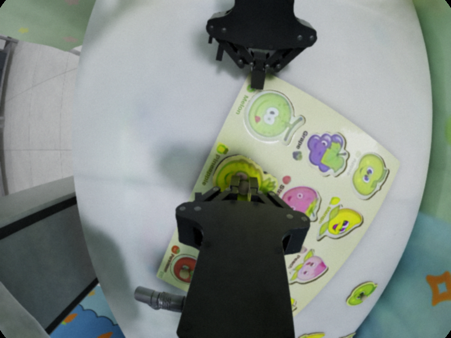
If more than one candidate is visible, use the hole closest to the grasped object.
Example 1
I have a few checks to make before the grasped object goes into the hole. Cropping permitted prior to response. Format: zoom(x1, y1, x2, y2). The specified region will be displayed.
zoom(190, 90, 320, 220)
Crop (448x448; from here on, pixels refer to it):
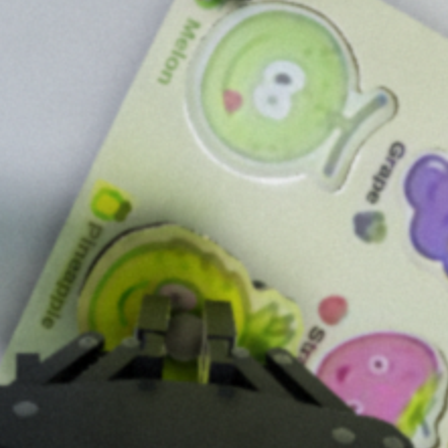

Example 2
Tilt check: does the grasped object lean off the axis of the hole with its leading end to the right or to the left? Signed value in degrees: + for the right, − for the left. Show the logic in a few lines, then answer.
Leading end at (190, 324)
10 mm back along its center line: (190, 335)
If it were straight, that would be at (190, 333)
The difference has a component of 0.1 px to the right
At about 3.71 px/mm, that's 0.1 / 3.71 = 0.0 mm
Its tail end leans asin(0.0 / 10) = 0° that way
Answer: 0

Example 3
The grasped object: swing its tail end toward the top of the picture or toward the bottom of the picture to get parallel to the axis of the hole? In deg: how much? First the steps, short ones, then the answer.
Leading end at (190, 324)
10 mm back along its center line: (190, 335)
If it were straight, that would be at (190, 333)
The difference has a component of 2.6 px toward the bottom of the picture
At about 3.57 px/mm, that's 2.6 / 3.57 = 0.7 mm
Its tail end leans asin(0.7 / 10) = 4° that way, so its leading end points toward the top of the picture
Answer: 4° up

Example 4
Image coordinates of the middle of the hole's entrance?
(181, 318)

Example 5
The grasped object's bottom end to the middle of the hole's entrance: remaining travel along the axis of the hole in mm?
Hard to tell from nearly end-on: probably 0 to 16 mm. A look from the side would settle it.

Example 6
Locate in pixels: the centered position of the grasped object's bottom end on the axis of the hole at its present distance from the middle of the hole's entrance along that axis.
(181, 329)

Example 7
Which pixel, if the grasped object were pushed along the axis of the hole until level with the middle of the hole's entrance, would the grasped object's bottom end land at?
(189, 314)
